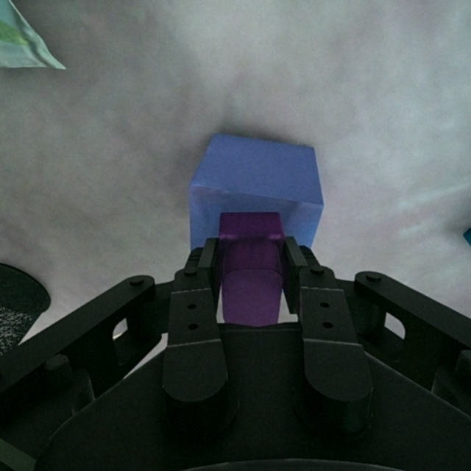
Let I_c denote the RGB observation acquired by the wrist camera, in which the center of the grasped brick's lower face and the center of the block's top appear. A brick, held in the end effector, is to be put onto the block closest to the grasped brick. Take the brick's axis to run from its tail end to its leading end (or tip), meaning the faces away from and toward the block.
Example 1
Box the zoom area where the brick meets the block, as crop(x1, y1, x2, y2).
crop(130, 120, 370, 360)
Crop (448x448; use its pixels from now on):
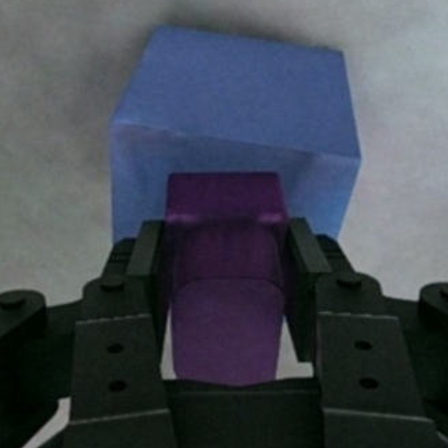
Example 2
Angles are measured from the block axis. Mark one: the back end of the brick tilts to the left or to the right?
right
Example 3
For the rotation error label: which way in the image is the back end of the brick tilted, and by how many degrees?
Right, 7°
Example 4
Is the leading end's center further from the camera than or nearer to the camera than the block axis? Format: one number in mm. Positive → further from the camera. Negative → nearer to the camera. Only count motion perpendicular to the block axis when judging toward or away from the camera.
4
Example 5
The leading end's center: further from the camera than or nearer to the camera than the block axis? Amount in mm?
Further, 4 mm
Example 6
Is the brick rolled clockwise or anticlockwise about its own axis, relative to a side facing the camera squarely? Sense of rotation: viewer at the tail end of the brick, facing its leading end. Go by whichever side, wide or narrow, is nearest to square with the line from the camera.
Clockwise
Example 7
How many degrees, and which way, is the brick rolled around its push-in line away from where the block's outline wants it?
5° counterclockwise.
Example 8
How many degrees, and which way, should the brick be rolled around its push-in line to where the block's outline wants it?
5° clockwise.
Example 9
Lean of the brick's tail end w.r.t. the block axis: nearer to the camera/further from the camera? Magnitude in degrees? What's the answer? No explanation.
Nearer, 1 deg
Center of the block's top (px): [221, 237]
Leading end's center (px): [221, 260]
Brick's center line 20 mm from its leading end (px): [224, 310]
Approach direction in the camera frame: [0.13, -0.62, 0.77]
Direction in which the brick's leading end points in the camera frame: [0.00, -0.61, 0.79]
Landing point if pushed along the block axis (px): [223, 247]
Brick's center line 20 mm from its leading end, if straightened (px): [214, 310]
